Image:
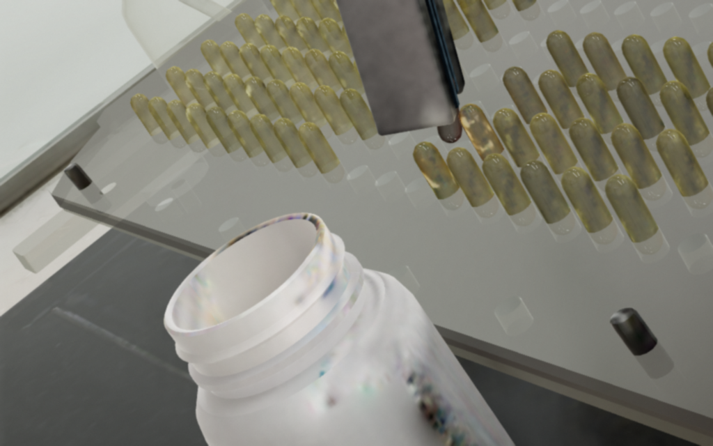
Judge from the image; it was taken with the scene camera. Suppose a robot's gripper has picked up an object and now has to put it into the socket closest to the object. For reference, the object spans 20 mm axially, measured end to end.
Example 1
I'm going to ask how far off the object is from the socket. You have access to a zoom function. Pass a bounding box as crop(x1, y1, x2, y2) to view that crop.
crop(400, 90, 500, 190)
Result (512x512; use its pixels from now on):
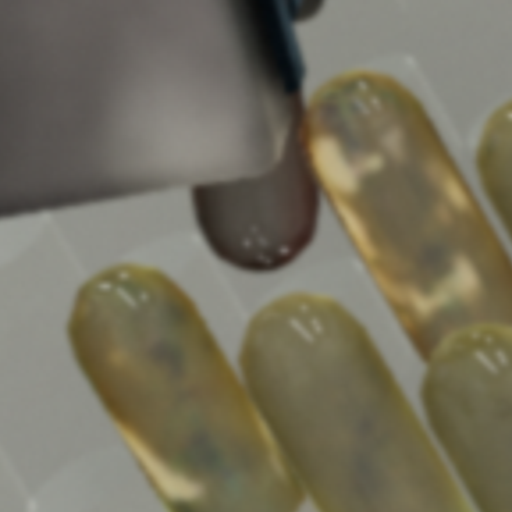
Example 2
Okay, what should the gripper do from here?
Tilt the object's top 18° left and 8° away from the camera, pivoting on its leading end. Shift the object 0.8 mm right and 2.4 mm away from the camera. Then guide it straight in.
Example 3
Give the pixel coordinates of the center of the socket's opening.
(305, 296)
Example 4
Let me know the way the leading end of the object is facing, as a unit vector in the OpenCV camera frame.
[0.18, 0.85, 0.50]
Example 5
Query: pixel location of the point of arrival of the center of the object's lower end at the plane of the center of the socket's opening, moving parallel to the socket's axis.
(301, 320)
